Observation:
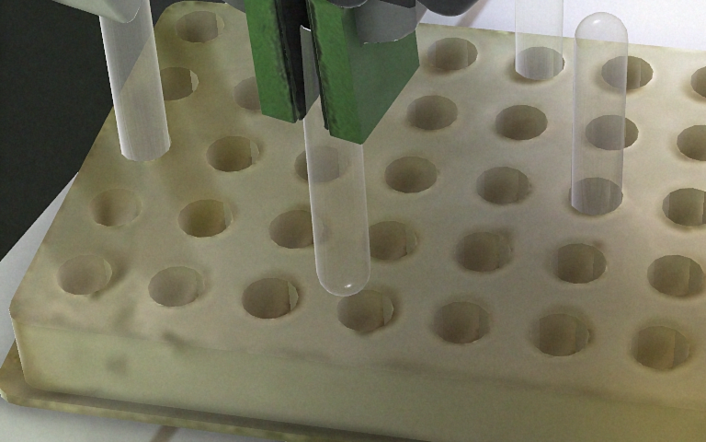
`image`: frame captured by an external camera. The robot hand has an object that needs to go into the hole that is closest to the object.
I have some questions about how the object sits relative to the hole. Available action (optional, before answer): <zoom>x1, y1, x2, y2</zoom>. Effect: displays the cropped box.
<zoom>200, 170, 460, 430</zoom>
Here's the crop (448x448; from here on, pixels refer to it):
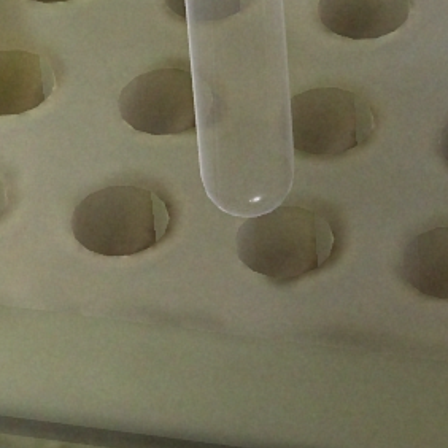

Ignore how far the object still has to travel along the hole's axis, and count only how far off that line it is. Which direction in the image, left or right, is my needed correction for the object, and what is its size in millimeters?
Right, 3.8 mm

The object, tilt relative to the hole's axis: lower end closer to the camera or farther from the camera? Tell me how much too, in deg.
closer, 2°

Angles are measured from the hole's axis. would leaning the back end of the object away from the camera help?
no

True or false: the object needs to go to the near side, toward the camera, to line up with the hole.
False
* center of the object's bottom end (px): x=250, y=204
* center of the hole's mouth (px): x=284, y=241
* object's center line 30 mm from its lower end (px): x=236, y=19
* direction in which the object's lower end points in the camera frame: [0.05, 0.74, 0.67]
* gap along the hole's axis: 10.2 mm
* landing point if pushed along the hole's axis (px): x=254, y=262
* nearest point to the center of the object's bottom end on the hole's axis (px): x=280, y=183
